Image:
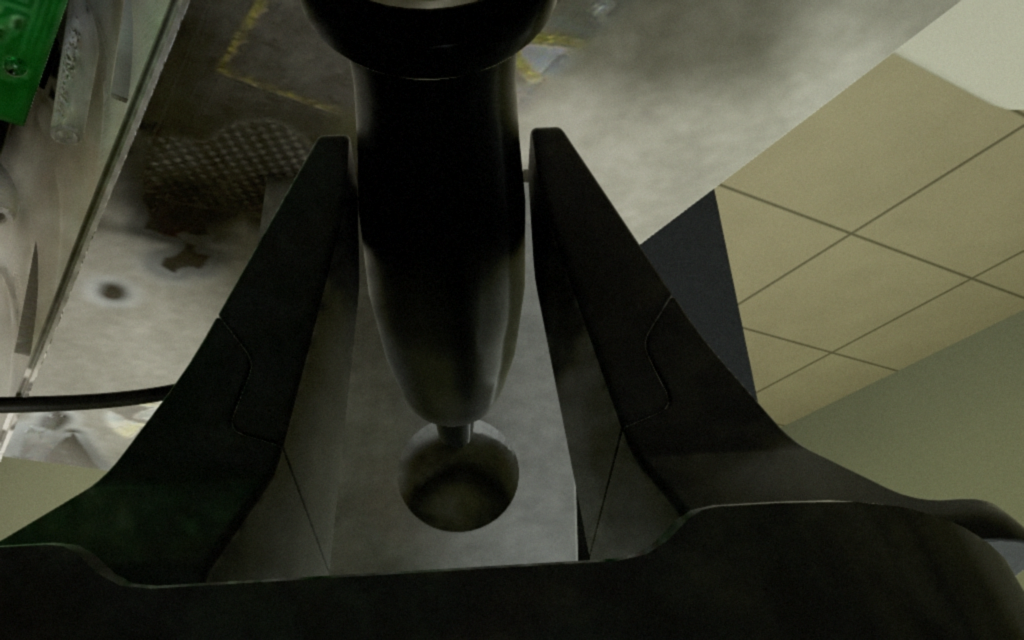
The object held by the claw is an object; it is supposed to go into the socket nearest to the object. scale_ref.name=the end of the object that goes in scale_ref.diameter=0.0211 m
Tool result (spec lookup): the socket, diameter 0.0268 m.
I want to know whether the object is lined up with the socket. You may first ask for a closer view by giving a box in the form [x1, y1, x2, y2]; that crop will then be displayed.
[240, 240, 640, 640]
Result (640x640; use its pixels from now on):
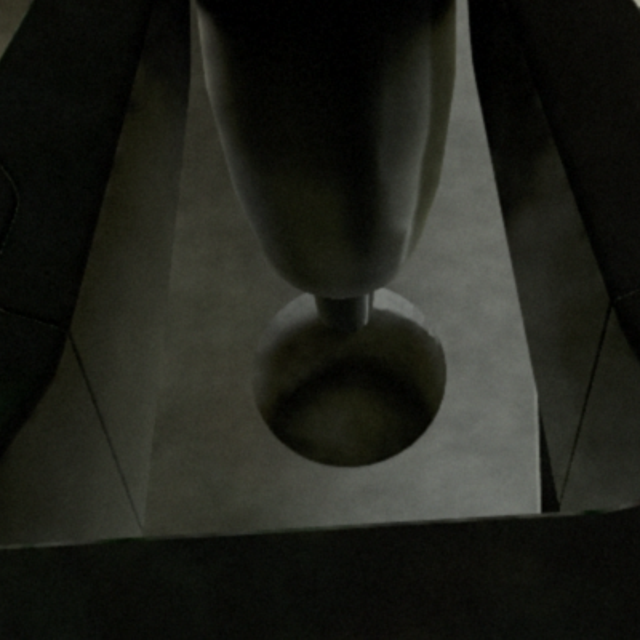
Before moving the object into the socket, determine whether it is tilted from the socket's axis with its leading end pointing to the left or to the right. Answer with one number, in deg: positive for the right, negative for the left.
0
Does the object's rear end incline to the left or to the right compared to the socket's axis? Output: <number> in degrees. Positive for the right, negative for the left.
0
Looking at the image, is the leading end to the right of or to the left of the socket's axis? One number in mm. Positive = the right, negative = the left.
-0.3
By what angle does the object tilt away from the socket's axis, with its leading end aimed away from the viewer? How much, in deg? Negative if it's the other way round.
0
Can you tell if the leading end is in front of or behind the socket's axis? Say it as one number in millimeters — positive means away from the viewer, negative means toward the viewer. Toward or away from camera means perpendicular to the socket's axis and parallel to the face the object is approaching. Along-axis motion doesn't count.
2.1
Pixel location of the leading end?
(344, 306)
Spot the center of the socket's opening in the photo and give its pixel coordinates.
(349, 372)
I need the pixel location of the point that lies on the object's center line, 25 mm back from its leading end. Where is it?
(340, 225)
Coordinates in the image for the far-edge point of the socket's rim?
(346, 282)
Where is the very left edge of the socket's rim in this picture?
(251, 376)
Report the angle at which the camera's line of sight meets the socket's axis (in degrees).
20
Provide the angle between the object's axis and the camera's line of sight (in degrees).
22
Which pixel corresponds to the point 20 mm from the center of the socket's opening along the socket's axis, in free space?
(347, 318)
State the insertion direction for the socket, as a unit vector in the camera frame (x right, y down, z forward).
[-0.03, 0.47, 0.88]
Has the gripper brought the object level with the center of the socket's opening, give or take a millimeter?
no
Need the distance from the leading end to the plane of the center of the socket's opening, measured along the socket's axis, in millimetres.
18.6
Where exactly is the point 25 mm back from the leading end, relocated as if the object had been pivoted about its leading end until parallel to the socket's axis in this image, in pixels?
(341, 224)
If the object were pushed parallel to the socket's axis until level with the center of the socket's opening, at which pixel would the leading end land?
(346, 357)
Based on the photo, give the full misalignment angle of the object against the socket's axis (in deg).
0
